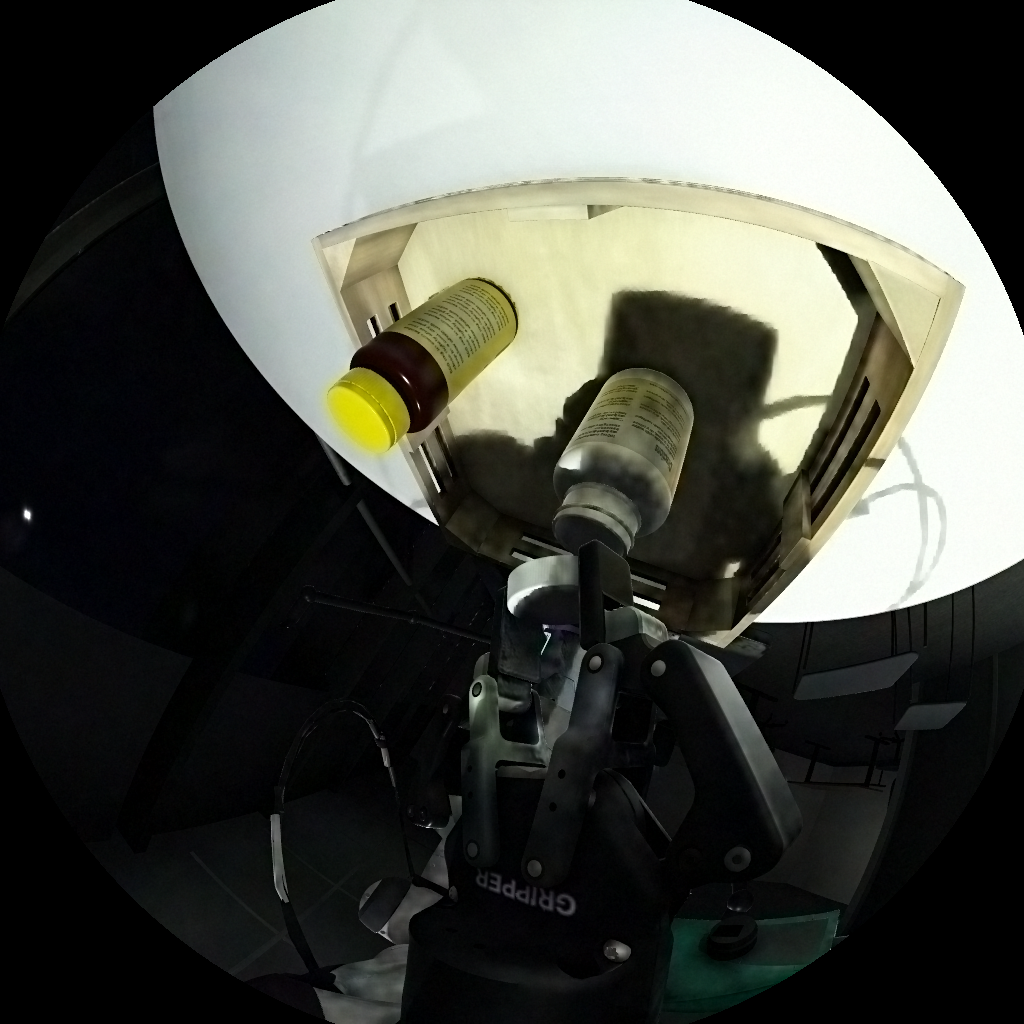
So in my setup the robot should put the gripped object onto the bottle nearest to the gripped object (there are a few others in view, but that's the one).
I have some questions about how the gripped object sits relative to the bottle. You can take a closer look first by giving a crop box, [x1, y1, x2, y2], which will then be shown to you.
[510, 500, 700, 690]
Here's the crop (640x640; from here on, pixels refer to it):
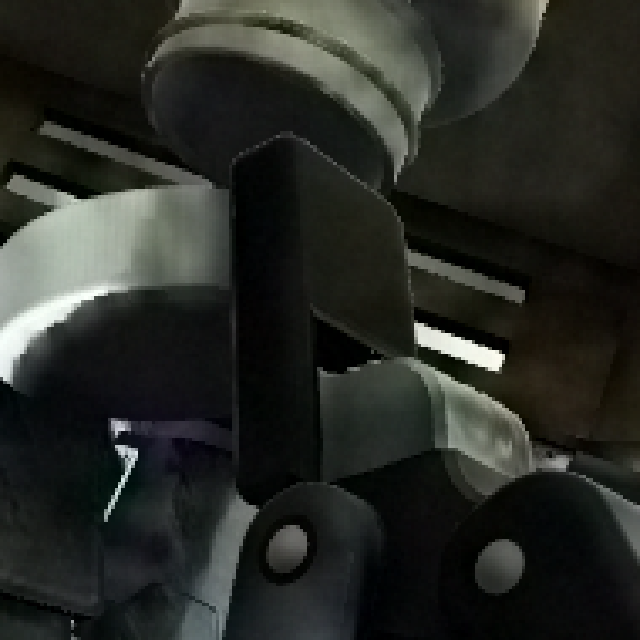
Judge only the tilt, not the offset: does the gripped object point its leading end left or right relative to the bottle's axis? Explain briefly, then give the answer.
Leading end at (169, 273)
10 mm back along its center line: (172, 354)
If it were straight, that would be at (132, 347)
The difference has a component of 39.2 px right
At about 8.96 px/mm, that's 39.2 / 8.96 = 4.4 mm
Its tail end leans asin(4.4 / 10) = 26° that way, so its leading end points left
Answer: Left
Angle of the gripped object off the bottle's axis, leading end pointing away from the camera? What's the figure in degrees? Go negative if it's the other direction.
+6
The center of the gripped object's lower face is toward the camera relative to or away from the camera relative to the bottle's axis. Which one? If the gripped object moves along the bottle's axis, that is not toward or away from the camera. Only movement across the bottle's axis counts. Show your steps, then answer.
Leading end at (169, 273), bottle at (264, 139)
Gap along the axis ≈ 23.8 mm
Pushed straight on, it lands at (249, 114)
Its miss has a component of 16.3 px toward the camera
Scale that way ≈ 4.14 px/mm
Offset = 16.3 / 4.14 = 3.9 mm
Answer: Toward
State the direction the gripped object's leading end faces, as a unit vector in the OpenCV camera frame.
[0.03, -0.80, 0.60]
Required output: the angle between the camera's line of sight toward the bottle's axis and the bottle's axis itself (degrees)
59°
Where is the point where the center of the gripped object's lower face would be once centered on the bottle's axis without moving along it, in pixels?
(187, 297)
